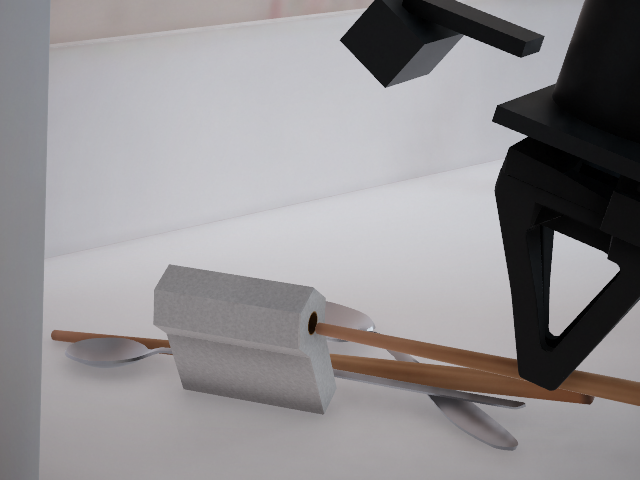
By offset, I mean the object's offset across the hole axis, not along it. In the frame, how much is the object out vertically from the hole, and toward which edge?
1.5 mm, toward the bottom edge
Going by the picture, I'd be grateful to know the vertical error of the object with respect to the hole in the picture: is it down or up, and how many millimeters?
Down, 1.5 mm
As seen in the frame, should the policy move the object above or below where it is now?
Above
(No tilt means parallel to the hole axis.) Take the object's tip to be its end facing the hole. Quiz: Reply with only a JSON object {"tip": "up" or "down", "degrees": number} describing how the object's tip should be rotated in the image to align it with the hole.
{"tip": "down", "degrees": 2}
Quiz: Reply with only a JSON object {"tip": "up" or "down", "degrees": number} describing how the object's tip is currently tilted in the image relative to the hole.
{"tip": "up", "degrees": 2}
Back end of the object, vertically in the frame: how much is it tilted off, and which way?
2°, down
